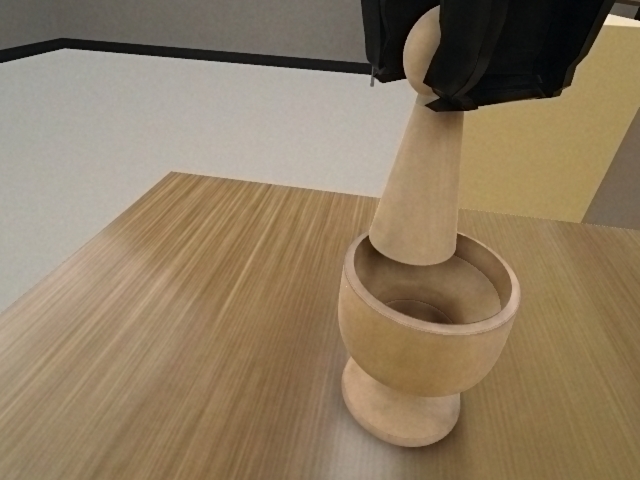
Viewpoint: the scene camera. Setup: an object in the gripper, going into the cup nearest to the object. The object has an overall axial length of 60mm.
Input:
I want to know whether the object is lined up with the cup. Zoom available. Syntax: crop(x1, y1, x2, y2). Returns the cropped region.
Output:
crop(230, 50, 580, 400)
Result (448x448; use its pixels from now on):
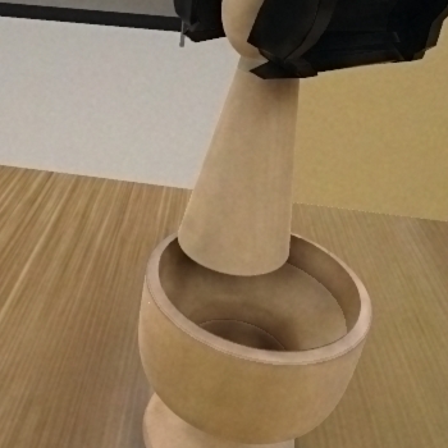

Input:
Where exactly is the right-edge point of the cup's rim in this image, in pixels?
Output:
(360, 303)

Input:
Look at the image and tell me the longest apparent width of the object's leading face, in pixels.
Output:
112 px

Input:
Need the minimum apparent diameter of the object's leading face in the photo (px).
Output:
60 px

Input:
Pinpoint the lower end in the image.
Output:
(232, 242)

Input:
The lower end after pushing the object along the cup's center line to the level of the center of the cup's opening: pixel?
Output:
(230, 252)

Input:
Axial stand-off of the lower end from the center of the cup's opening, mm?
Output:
2.8 mm

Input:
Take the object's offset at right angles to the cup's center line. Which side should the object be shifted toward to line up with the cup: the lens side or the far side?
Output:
the lens side

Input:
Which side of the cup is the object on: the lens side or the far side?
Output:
the far side

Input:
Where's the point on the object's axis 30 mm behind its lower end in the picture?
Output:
(258, 115)

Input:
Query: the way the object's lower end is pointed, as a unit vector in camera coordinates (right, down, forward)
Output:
[-0.04, 0.82, 0.57]

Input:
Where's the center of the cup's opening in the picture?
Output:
(255, 278)

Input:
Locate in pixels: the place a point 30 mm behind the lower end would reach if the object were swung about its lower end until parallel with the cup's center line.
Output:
(259, 116)

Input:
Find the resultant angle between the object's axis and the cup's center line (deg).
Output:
1°
